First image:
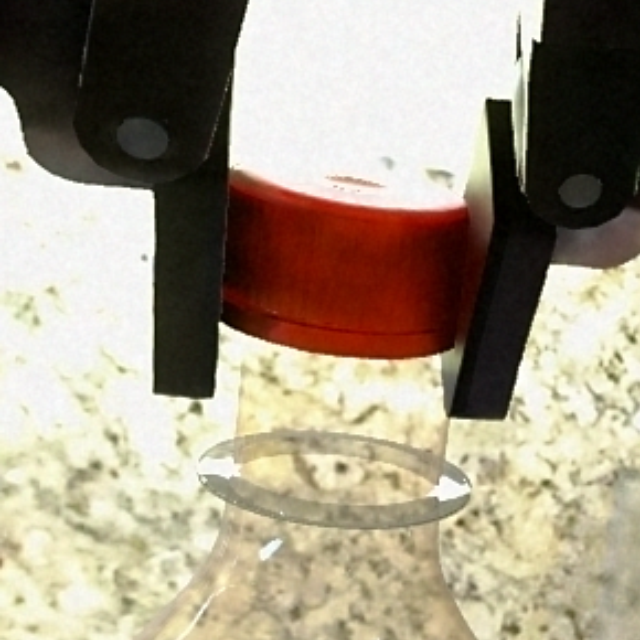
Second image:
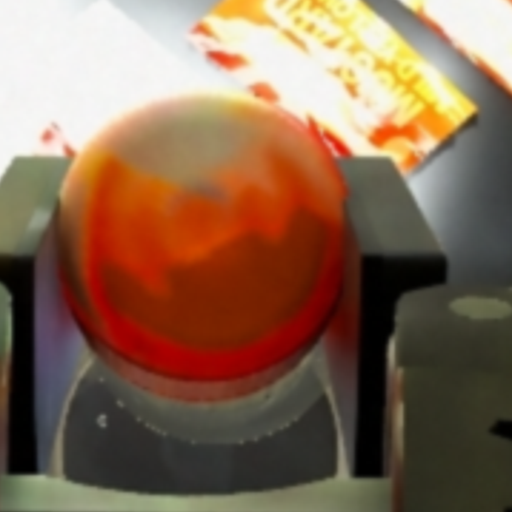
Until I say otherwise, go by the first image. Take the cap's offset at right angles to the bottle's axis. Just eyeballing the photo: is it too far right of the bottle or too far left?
It's too far left.
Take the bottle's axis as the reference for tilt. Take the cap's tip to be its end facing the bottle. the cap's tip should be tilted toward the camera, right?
yes
